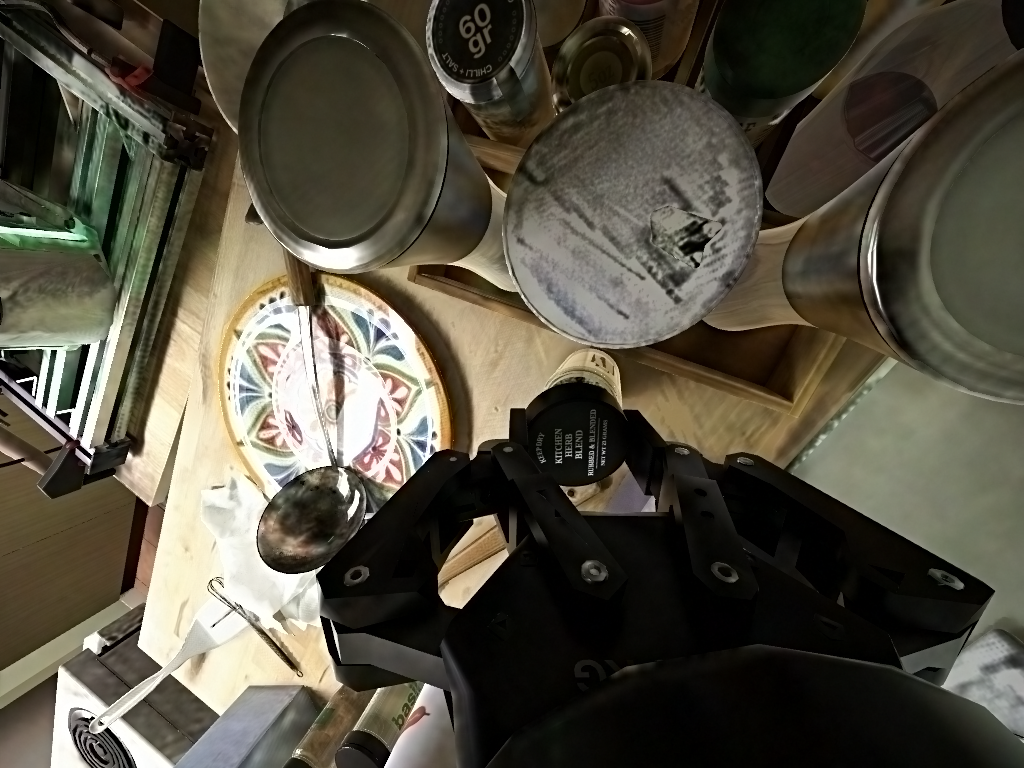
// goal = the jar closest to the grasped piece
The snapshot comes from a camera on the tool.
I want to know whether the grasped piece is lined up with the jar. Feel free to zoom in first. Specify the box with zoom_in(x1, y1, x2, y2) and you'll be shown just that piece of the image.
zoom_in(470, 340, 650, 520)
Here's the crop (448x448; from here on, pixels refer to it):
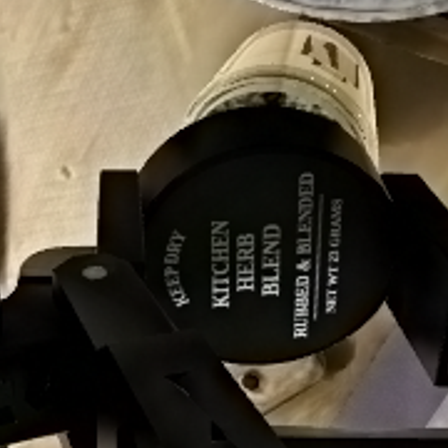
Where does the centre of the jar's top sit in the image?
[267, 180]
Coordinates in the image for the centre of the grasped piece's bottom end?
[253, 218]
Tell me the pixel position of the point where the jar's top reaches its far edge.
[238, 269]
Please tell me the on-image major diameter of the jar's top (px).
206 px
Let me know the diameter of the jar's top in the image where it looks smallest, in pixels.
190 px
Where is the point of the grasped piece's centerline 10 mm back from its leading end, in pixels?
[262, 250]
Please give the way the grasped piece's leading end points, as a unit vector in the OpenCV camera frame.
[0.00, -0.46, 0.89]
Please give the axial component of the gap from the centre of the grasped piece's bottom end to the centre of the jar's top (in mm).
25.8 mm
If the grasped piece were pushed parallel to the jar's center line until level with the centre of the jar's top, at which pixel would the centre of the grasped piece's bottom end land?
[266, 179]
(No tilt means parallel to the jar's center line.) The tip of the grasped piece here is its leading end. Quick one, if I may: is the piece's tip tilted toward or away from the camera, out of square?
Toward
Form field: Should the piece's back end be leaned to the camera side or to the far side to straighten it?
The back end should be leaned 11° to the camera side.
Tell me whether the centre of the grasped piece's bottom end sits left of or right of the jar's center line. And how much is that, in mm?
left, 0.3 mm
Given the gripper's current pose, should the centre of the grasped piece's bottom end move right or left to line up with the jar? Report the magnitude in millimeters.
right, 0.3 mm
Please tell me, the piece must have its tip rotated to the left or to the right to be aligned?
To the right.
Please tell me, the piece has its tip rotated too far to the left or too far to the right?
Too far to the left.
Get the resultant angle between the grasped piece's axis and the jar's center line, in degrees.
21°
